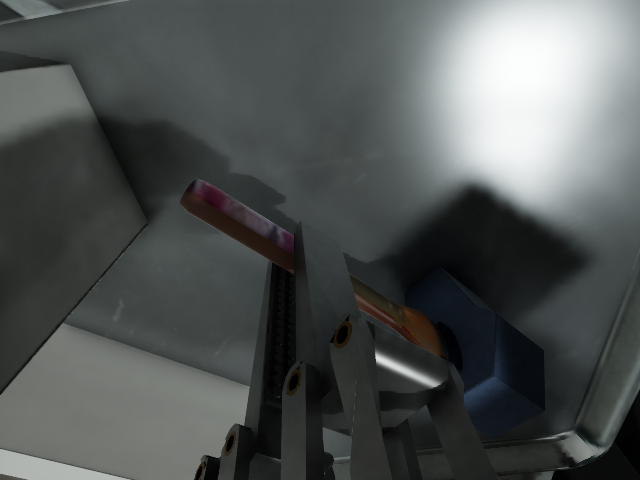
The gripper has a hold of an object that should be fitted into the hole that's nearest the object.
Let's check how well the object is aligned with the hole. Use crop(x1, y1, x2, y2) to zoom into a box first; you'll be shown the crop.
crop(340, 230, 520, 410)
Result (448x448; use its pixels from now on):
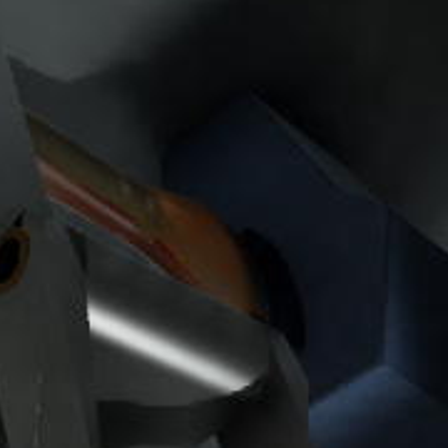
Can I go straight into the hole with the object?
No. Swing the object's back end 2.2° toward the top of the picture and 4.0° toward the viewer, pivoting on its leading end. Then guide it straight in.
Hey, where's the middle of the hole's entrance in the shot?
x=267, y=291
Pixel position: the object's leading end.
x=256, y=286
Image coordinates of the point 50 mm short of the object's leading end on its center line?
x=70, y=174
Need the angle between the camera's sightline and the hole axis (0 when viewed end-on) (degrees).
44.8°
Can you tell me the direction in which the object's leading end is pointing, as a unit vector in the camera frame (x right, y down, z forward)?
[0.81, 0.51, 0.28]
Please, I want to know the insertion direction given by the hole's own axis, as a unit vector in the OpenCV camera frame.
[0.77, 0.54, 0.35]
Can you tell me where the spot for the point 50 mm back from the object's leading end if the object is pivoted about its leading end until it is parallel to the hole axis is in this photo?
x=83, y=171
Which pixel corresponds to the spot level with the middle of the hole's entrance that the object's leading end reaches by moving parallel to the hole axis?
x=266, y=293
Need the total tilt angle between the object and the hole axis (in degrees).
4.6°
